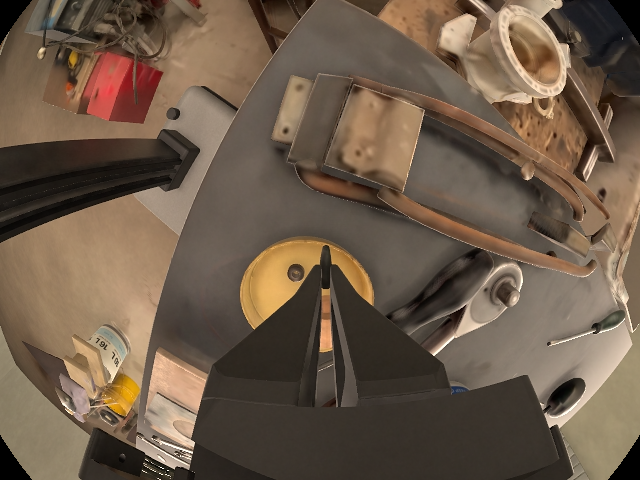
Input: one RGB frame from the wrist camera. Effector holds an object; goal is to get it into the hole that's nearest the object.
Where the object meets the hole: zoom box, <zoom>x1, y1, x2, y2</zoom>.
<zoom>240, 220, 370, 350</zoom>
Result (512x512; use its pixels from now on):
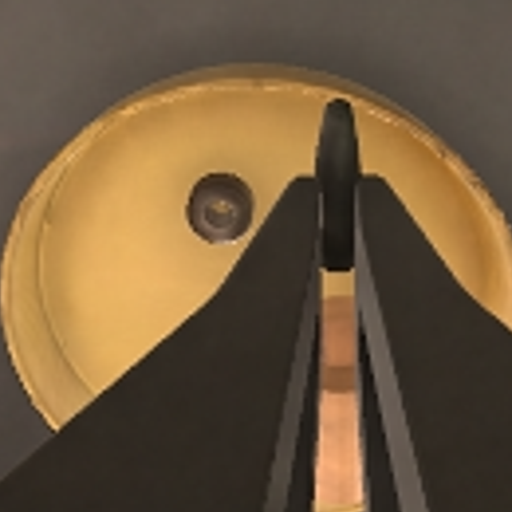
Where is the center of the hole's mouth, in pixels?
(340, 342)
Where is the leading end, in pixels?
(337, 260)
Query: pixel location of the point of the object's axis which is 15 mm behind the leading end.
(337, 168)
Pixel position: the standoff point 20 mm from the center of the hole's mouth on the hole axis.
(339, 231)
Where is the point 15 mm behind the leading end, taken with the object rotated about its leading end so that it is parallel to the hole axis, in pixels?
(336, 161)
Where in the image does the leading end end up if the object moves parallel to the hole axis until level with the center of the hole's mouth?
(338, 363)
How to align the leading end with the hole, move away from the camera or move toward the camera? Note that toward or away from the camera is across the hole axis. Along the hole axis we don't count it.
away
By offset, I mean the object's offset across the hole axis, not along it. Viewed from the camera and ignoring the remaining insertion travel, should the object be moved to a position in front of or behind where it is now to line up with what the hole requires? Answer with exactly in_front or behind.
behind
